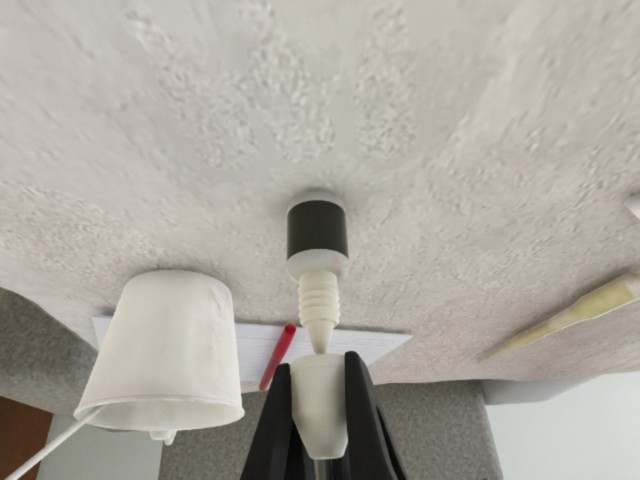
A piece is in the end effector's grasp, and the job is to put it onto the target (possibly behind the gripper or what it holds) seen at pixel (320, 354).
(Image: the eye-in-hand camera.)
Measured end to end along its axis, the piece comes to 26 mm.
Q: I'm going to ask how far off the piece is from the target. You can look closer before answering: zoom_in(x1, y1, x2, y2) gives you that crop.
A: zoom_in(220, 300, 400, 480)
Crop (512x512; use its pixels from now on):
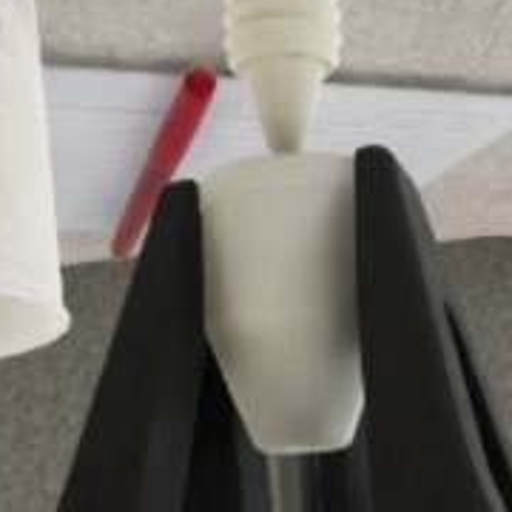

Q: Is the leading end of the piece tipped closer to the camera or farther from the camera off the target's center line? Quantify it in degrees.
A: closer, 0.7°

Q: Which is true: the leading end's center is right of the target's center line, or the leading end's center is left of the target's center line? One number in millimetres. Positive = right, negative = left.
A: 0

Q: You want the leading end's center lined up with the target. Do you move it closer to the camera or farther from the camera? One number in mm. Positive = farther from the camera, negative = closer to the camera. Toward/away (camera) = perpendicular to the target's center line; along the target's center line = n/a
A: 2

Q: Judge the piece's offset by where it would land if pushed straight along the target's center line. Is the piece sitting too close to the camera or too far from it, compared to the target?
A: Too close

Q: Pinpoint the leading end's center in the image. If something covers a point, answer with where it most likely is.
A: [289, 179]

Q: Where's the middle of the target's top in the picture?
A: [286, 154]

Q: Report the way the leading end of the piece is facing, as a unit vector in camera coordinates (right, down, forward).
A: [-0.05, -0.85, 0.53]

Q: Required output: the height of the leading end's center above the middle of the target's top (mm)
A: 3 mm

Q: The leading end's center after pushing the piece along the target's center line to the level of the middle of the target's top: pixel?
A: [287, 149]
